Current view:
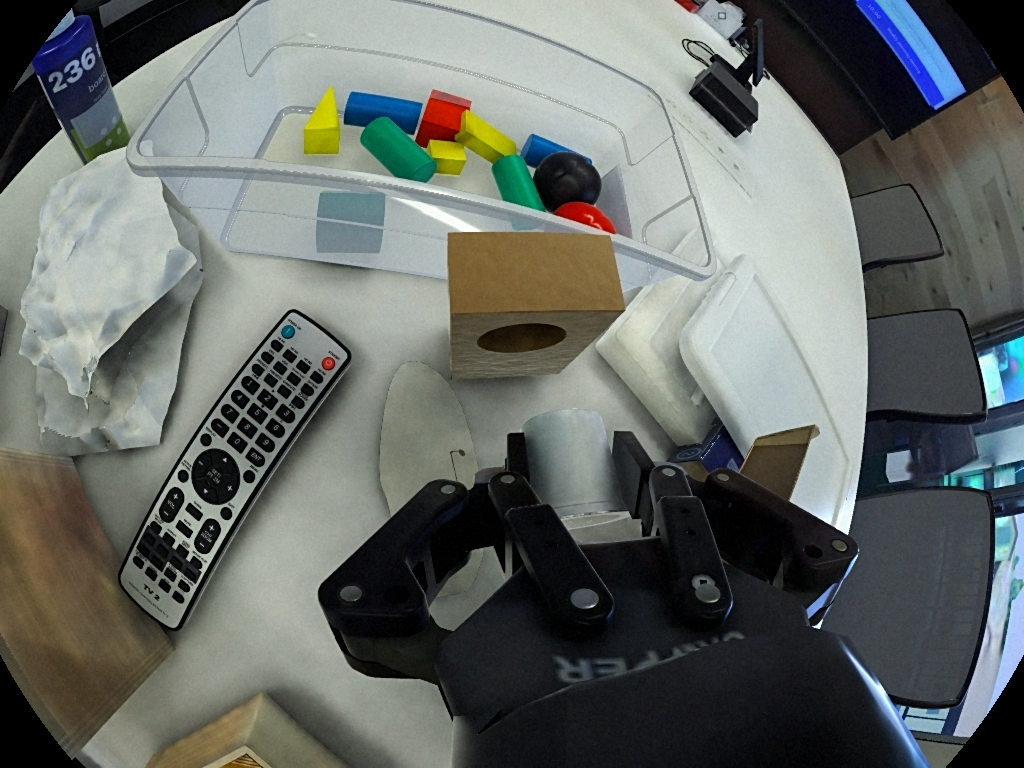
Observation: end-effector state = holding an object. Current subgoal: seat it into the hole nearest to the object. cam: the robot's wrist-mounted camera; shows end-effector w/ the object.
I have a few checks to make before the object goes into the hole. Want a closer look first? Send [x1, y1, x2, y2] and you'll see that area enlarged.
[400, 200, 750, 550]
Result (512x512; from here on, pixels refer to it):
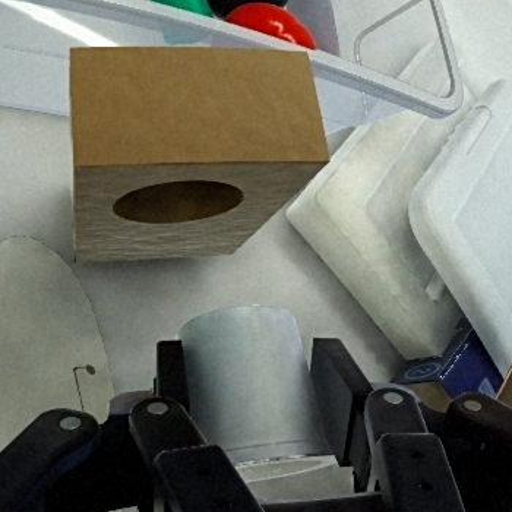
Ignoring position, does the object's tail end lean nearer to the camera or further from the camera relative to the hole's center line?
Nearer
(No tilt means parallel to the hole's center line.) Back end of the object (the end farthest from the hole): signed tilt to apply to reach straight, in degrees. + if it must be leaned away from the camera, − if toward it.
15°
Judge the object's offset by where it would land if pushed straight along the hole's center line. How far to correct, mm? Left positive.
13.6 mm
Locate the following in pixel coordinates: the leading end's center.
x=235, y=328
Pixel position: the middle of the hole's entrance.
x=178, y=204
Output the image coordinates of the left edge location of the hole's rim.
x=113, y=211
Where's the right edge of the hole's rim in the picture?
x=243, y=196
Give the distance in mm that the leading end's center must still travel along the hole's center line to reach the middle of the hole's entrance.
41.9 mm
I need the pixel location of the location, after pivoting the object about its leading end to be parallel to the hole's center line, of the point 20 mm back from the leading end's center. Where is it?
x=241, y=393
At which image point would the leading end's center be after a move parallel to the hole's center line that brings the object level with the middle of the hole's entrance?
x=220, y=197
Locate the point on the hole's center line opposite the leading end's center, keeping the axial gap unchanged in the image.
x=191, y=333
